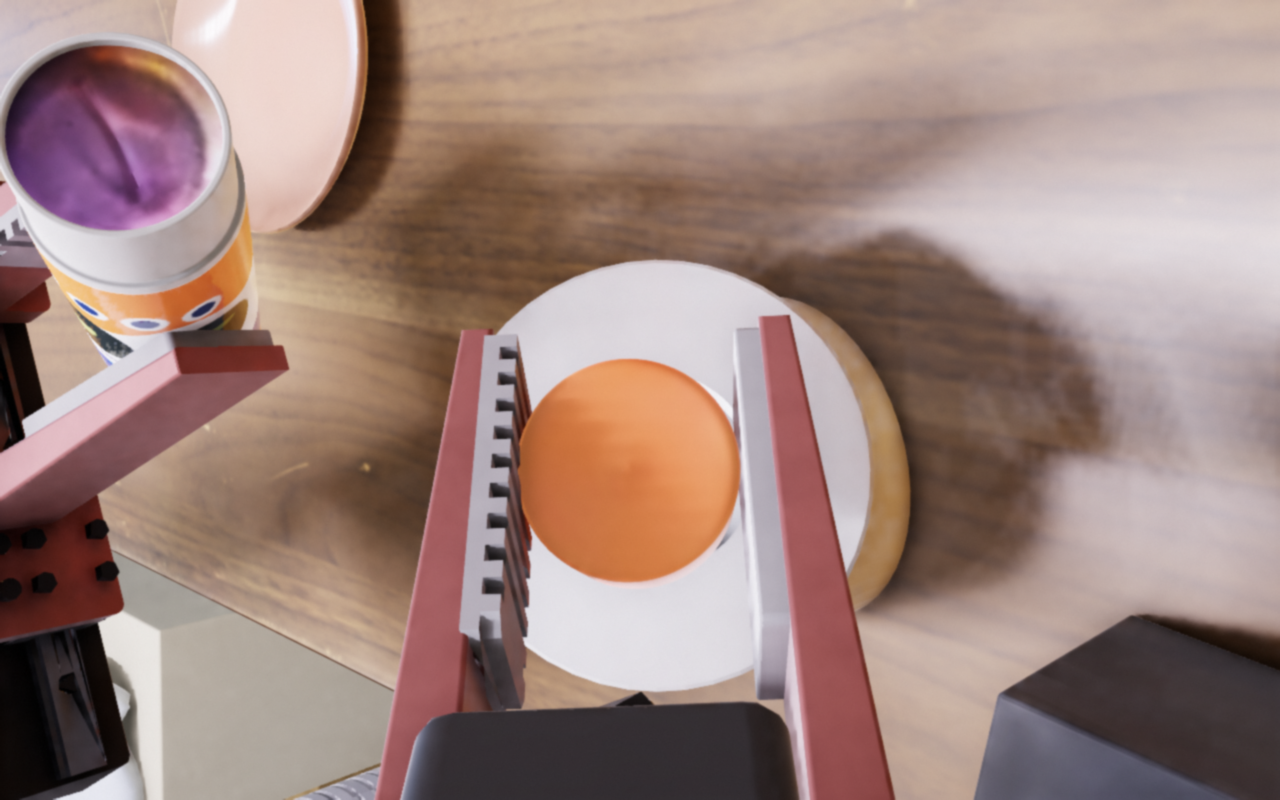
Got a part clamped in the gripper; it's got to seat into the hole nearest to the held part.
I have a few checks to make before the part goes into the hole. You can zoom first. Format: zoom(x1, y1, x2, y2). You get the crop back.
zoom(380, 340, 790, 750)
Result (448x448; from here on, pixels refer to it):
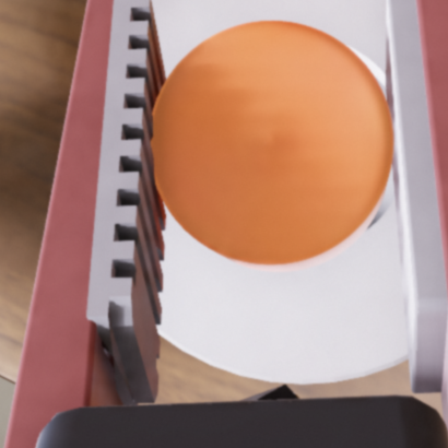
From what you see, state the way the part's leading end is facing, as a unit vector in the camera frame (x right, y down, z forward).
[0.04, 0.17, 0.98]
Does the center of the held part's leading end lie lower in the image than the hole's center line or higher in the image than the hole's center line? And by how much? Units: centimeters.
0.4 cm lower
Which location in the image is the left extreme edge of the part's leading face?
(171, 162)
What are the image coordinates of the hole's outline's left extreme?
(193, 143)
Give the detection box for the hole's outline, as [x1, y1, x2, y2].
[193, 35, 410, 251]
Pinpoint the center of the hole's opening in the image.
(301, 142)
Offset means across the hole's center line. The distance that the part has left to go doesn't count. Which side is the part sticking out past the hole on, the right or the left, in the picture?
left
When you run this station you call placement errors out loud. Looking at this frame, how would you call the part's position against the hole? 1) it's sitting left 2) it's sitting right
1
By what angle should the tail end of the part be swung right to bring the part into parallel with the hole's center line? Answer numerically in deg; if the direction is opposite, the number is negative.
-1.6
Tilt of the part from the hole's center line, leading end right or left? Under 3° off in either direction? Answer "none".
none
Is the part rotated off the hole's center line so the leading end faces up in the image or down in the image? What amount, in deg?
2.2° down
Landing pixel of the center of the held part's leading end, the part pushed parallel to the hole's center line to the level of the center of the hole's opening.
(292, 173)
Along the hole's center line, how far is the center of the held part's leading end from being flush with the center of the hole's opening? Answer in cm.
Hard to tell when looking along the axis: about 1.6 to 3.7 cm. A side view would help.
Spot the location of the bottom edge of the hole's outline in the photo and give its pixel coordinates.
(301, 251)
